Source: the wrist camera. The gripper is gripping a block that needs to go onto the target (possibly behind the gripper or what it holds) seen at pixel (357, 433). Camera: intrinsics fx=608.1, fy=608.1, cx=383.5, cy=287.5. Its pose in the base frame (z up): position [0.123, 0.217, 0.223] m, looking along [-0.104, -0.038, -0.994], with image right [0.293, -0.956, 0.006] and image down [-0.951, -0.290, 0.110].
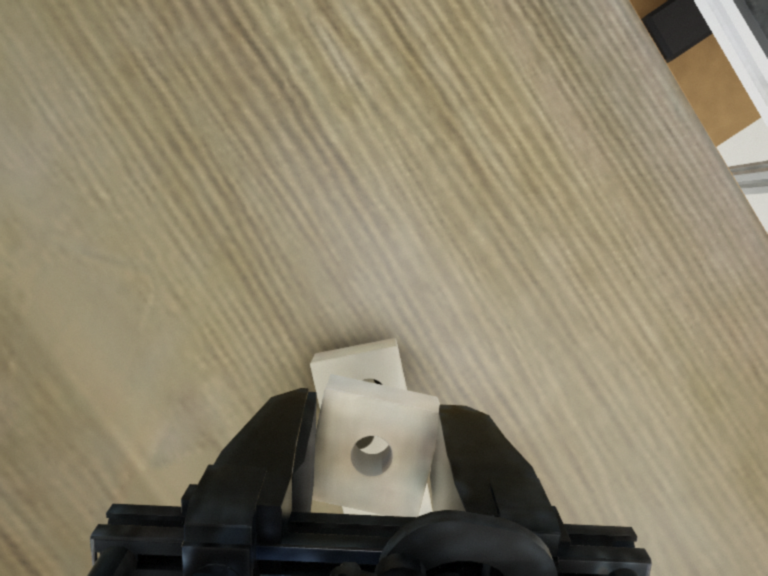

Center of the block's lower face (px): [372, 435]
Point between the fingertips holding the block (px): [375, 435]
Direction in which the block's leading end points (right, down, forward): [-0.01, -0.10, 0.99]
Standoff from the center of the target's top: 1 mm
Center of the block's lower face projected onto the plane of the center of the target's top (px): [372, 434]
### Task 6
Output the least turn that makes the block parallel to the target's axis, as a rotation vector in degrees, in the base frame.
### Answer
[0, 0, 0]
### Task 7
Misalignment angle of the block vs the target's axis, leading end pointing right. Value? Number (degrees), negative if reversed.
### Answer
0
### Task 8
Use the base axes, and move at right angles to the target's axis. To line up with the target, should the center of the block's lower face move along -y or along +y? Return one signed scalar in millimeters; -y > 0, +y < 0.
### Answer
-4
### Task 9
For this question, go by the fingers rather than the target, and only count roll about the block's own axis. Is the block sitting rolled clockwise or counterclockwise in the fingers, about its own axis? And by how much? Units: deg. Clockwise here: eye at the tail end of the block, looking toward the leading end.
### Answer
Clockwise, 10 deg
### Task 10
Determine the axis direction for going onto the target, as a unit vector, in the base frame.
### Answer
[0.00, 0.00, -1.00]
